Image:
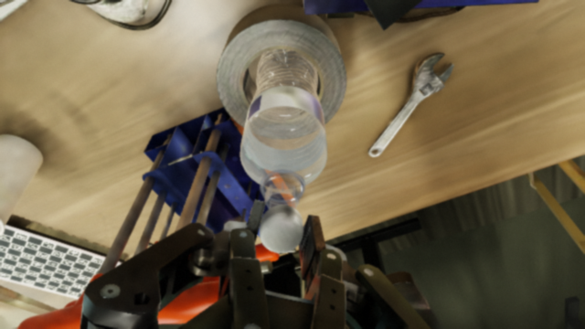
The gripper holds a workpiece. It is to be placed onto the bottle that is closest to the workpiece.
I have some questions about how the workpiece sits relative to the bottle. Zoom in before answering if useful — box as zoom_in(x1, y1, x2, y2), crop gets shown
zoom_in(230, 170, 330, 270)
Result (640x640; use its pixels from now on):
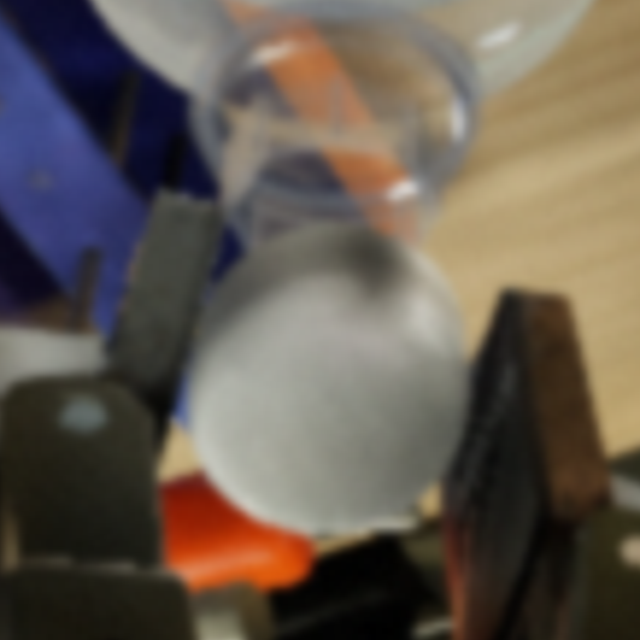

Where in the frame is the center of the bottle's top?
(332, 211)

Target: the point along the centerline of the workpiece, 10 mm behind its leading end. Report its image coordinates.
(330, 400)

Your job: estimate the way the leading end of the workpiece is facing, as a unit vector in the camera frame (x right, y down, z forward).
[-0.03, -0.27, 0.96]

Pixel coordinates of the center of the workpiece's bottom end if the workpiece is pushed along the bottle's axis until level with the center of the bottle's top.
(332, 268)

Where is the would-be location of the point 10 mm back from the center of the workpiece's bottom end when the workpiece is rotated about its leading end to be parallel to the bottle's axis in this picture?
(329, 437)

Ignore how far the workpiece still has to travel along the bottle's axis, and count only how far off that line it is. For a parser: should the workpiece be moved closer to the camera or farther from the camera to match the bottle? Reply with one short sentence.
It should be moved closer to the camera.

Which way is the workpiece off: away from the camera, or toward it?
away

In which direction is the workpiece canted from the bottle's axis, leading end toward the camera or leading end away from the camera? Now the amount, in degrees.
away, 26°

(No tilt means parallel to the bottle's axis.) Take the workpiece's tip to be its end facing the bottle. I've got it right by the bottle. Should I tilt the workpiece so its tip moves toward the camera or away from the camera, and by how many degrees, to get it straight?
Tip toward the camera, 26°
